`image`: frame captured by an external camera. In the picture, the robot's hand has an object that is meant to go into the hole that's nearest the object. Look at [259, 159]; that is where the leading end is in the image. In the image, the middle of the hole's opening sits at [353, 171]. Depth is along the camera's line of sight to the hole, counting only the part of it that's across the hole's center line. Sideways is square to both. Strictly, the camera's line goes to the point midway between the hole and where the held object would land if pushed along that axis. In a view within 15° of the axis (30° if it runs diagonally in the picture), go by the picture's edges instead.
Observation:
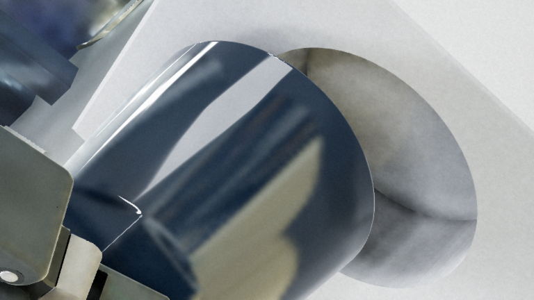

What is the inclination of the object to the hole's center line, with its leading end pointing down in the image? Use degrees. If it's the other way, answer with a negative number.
0.5
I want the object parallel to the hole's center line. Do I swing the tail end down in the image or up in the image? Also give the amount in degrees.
0.5° down
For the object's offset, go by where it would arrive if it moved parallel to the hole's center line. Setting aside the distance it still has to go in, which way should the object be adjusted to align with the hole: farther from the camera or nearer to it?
Nearer
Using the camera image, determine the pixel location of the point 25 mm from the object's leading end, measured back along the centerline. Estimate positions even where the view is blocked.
[209, 204]
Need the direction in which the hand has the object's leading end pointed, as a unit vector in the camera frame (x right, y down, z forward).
[0.55, -0.50, 0.67]
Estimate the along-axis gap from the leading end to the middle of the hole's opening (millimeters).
11.8
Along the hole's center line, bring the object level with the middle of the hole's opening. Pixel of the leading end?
[282, 138]
